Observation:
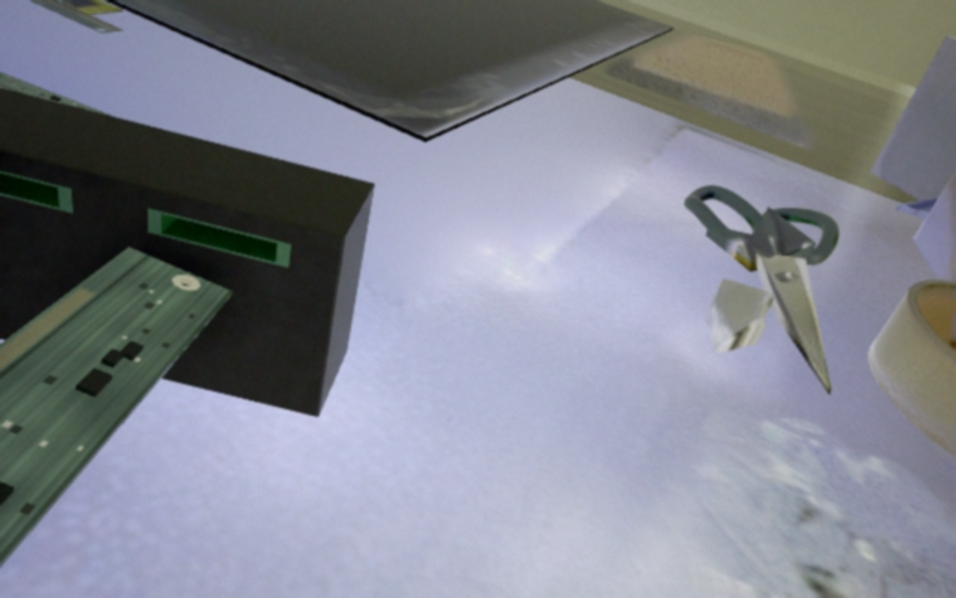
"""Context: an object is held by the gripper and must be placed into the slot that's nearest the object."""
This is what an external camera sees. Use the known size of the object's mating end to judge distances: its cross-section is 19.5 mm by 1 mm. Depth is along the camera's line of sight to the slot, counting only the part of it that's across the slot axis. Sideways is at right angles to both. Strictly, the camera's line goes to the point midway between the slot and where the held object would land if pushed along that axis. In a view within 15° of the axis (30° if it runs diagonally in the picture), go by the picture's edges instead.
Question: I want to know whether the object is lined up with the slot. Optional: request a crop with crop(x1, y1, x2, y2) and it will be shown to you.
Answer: crop(0, 0, 520, 520)
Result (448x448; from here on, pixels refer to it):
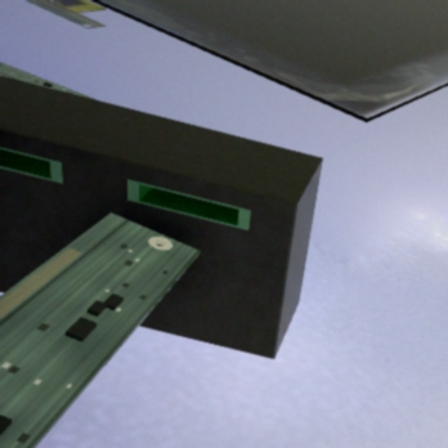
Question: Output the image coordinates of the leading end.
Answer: (155, 233)
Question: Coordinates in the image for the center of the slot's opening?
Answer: (188, 205)
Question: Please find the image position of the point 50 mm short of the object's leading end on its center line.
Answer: (6, 373)
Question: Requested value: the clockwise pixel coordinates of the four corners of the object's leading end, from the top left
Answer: (111, 212), (200, 250), (199, 254), (110, 216)
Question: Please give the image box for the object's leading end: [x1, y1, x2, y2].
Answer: [110, 212, 200, 254]
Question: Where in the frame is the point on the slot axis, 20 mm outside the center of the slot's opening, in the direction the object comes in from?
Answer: (149, 251)
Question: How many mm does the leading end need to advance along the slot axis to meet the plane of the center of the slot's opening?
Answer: 13.2 mm
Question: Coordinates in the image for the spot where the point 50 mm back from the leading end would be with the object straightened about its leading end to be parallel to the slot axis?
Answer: (3, 406)
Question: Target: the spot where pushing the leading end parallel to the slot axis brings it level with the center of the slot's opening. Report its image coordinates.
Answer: (181, 204)
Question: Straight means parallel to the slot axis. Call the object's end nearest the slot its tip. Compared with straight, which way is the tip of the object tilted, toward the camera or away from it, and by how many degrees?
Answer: Away from the camera, 7°
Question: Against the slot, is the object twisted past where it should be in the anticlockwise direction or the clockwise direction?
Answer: clockwise
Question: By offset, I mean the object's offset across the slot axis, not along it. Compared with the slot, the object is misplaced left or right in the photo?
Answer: Left
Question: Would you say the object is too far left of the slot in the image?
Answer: Yes
